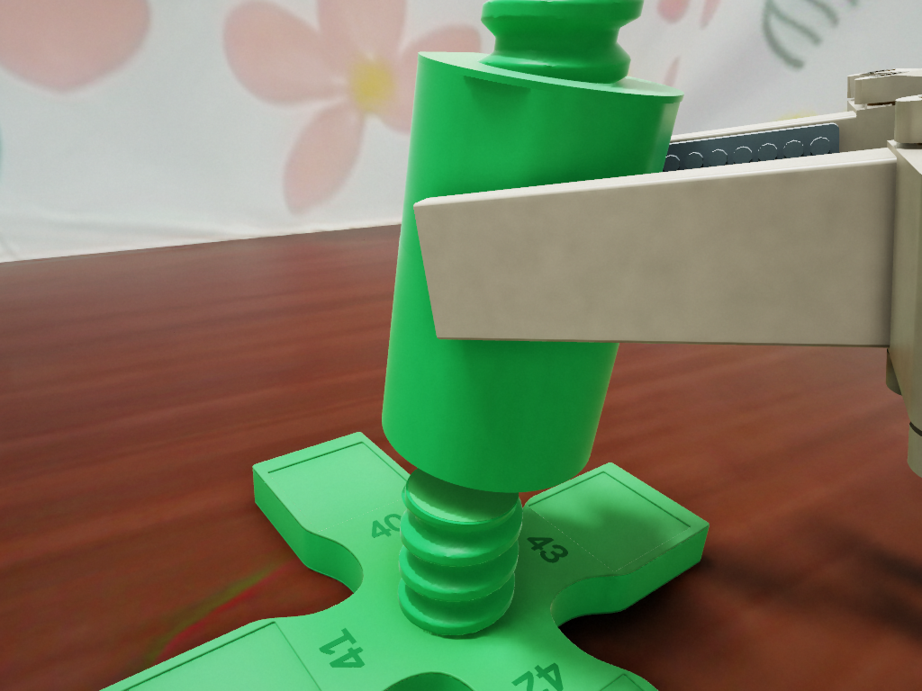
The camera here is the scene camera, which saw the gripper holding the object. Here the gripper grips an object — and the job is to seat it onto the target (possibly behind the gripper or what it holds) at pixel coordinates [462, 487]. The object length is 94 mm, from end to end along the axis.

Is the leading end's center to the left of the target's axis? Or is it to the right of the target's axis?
right
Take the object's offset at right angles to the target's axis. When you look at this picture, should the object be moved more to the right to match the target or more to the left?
left
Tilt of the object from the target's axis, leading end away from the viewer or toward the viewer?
away
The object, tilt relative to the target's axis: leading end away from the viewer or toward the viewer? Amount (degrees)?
2° away
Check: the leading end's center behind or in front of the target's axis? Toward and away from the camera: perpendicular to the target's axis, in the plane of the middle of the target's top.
behind
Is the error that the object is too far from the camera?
Yes
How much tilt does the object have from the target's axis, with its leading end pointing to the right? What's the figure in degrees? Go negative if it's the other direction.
-4
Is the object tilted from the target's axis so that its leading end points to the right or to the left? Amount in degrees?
4° left
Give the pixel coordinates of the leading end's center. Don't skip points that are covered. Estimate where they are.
[487, 425]
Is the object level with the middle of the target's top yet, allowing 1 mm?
no
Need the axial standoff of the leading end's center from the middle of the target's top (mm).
7.3
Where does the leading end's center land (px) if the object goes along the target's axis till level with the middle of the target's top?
[484, 456]
